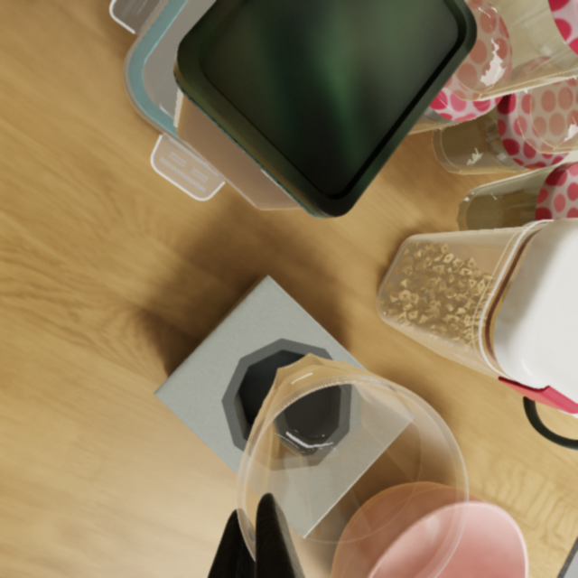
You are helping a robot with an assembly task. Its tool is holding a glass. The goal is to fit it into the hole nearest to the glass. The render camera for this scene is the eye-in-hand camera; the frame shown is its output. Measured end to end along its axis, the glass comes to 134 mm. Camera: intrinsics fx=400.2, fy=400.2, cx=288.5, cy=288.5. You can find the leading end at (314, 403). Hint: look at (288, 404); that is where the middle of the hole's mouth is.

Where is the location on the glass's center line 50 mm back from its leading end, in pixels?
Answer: (323, 425)
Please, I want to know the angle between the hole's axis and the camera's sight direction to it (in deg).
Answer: 14 degrees
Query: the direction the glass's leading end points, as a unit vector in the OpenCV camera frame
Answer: [-0.04, 0.04, 1.00]
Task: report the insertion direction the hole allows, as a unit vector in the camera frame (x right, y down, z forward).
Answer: [-0.04, 0.04, 1.00]
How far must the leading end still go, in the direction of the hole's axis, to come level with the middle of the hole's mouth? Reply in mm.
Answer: Can't tell exactly from nearly end-on: roughly 0 to 9 mm. A side view would help.
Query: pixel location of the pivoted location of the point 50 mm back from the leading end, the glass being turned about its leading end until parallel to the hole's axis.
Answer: (323, 425)
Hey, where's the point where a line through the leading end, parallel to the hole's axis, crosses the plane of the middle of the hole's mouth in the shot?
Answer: (314, 402)
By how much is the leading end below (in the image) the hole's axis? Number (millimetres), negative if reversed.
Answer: -1.1
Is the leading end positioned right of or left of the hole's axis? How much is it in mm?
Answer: right, 18.1 mm
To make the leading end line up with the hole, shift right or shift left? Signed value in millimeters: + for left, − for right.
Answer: 18.1
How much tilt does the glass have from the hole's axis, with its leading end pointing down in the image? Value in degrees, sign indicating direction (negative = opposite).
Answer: 0
